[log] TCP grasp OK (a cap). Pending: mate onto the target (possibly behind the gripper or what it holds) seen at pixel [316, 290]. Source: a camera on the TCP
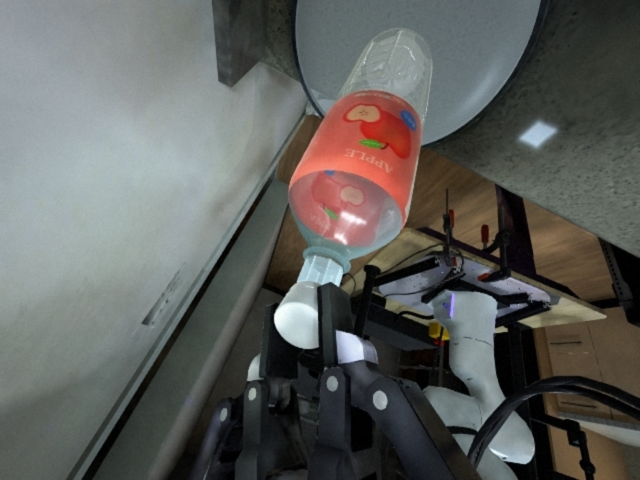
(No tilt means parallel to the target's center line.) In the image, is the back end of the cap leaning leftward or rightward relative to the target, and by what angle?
Leftward, 7°

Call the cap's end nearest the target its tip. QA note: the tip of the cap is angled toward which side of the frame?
Right

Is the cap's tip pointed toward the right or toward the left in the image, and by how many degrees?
Toward the right, 7°

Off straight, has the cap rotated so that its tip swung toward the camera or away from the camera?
Away from the camera

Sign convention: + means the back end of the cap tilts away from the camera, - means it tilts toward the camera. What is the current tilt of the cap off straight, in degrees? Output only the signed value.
-32
